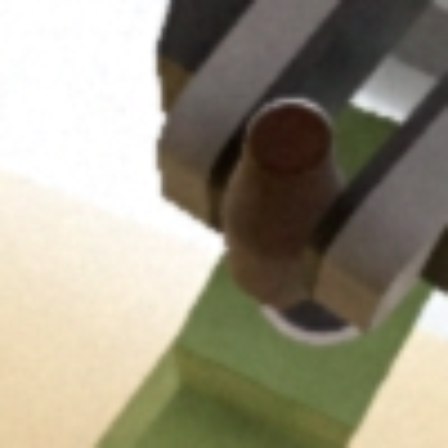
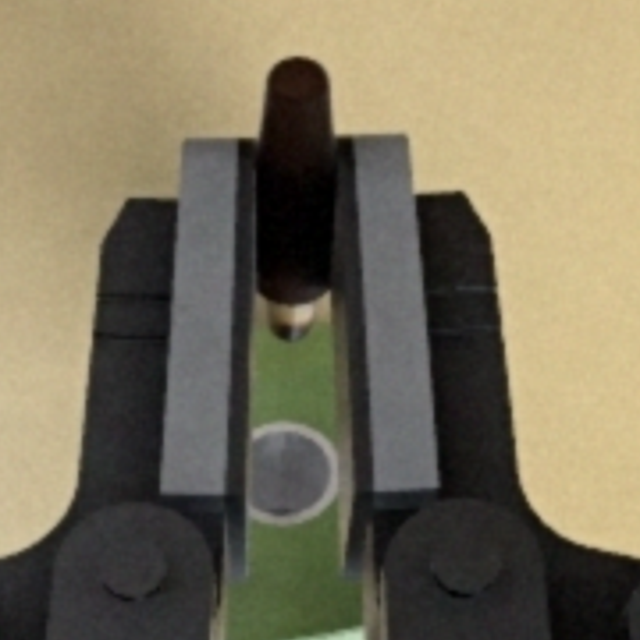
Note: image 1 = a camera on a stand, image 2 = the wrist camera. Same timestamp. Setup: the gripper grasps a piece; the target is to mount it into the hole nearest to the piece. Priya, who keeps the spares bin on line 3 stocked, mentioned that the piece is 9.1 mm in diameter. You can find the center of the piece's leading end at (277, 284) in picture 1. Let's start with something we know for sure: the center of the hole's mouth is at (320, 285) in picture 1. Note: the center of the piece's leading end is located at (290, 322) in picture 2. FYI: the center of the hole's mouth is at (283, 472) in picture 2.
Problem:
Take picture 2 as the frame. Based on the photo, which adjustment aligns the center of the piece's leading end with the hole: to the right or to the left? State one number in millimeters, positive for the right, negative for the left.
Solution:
-0.3
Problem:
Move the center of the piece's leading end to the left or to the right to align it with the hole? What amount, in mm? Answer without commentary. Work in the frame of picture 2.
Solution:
0.3 mm left
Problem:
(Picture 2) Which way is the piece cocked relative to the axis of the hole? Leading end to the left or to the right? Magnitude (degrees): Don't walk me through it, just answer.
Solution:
0°
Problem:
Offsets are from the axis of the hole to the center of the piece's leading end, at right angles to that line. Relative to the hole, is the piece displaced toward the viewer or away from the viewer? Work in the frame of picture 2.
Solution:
Away from the viewer
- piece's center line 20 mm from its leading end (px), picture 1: (282, 228)
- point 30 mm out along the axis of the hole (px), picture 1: (339, 207)
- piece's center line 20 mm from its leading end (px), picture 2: (294, 223)
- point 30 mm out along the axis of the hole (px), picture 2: (286, 360)
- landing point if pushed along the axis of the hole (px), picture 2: (287, 415)
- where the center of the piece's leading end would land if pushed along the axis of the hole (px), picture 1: (271, 335)
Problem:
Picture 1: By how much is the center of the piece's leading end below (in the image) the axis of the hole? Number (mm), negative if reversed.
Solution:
5.4
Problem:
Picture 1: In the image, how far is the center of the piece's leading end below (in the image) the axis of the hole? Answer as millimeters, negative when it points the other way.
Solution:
5.4
